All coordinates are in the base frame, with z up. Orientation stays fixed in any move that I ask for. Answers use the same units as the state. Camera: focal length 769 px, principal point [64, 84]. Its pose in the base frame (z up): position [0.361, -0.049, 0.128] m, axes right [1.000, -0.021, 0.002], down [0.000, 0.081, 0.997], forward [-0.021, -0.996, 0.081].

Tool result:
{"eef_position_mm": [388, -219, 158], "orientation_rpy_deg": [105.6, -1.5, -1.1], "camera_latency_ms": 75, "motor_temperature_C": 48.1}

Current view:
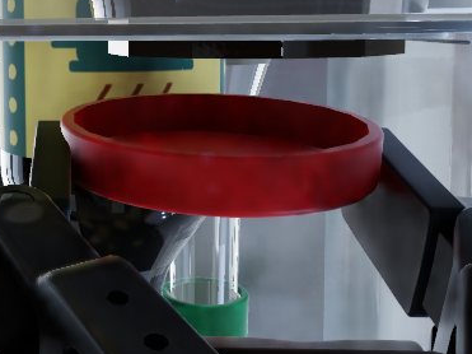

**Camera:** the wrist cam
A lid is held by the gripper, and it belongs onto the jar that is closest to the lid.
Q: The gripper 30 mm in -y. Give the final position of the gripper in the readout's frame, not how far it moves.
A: [388, -249, 158]
